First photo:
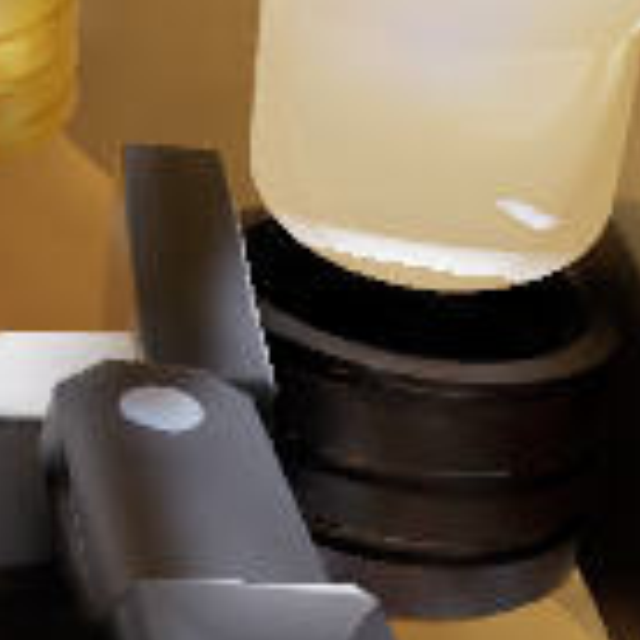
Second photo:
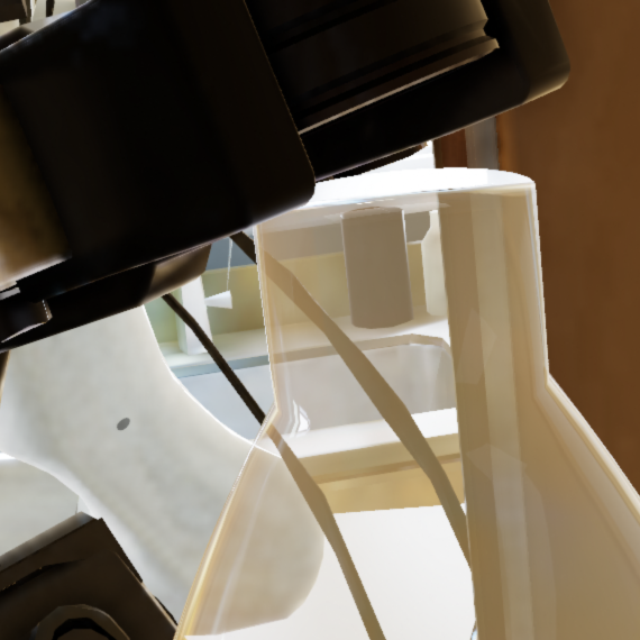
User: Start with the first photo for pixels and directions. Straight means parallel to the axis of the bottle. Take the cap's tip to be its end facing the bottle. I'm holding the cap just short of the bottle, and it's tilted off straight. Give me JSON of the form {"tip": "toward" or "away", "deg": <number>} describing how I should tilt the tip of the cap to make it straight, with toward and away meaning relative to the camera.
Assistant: {"tip": "toward", "deg": 19.6}
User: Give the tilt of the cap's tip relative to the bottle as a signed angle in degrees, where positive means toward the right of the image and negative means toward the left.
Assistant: +2.1°
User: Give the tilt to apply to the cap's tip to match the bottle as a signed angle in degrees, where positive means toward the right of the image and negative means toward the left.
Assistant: -2.1°
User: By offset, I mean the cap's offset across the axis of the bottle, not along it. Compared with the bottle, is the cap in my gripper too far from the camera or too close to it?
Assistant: It's too close to the camera.
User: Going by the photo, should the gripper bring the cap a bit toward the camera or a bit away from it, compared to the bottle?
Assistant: A bit away from the camera, 4.1 mm.
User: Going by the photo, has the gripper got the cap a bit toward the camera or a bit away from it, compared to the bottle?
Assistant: A bit toward the camera, 4.1 mm.
